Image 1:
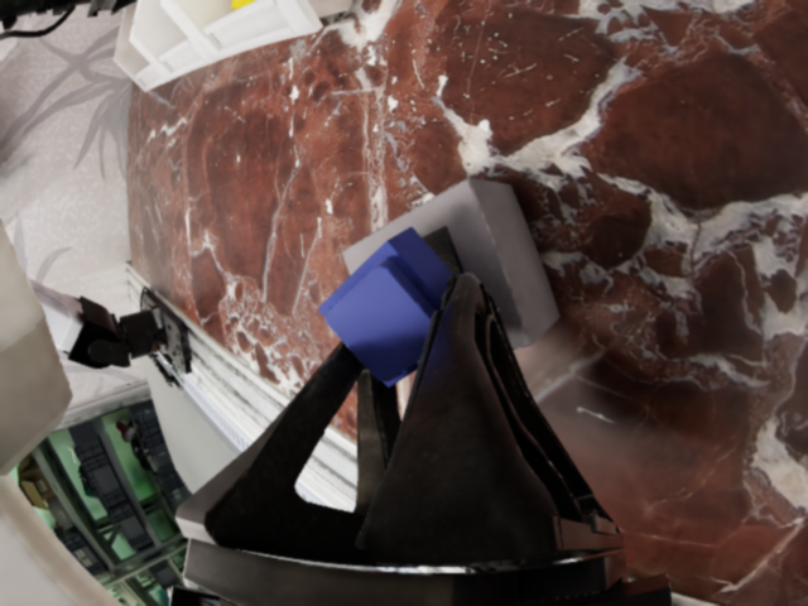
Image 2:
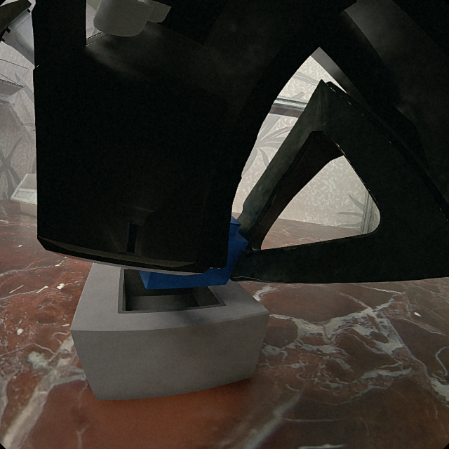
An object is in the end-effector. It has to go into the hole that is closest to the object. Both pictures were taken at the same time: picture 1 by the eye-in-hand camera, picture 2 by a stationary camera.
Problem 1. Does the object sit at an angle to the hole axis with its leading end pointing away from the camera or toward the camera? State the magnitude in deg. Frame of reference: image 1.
Away, 14°
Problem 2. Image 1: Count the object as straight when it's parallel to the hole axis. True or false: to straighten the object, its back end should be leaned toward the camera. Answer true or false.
false
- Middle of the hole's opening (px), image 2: [165, 285]
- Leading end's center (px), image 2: [172, 259]
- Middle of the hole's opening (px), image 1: [424, 294]
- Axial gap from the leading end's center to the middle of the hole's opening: 11 mm
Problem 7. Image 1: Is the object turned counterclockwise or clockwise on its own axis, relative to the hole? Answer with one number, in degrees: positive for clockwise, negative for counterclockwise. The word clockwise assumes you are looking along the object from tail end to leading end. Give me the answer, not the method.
-15
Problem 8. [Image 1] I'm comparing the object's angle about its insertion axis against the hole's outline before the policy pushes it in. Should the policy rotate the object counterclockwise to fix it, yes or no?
No.
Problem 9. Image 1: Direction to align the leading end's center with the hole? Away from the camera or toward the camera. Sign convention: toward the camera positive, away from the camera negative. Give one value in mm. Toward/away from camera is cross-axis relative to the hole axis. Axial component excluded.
-3
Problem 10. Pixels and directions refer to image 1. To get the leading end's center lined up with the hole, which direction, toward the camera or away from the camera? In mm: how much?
Away, 3 mm
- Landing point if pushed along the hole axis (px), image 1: [429, 289]
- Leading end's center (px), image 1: [410, 296]
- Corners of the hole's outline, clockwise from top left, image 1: [375, 266], [444, 231], [480, 329], [406, 349]
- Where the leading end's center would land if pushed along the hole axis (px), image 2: [171, 284]
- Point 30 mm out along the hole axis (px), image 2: [168, 208]
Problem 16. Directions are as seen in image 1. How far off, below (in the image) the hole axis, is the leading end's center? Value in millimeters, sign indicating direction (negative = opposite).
-1
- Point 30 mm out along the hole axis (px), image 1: [363, 315]
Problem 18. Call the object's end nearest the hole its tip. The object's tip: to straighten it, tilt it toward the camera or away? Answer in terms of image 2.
Toward, by 12°.
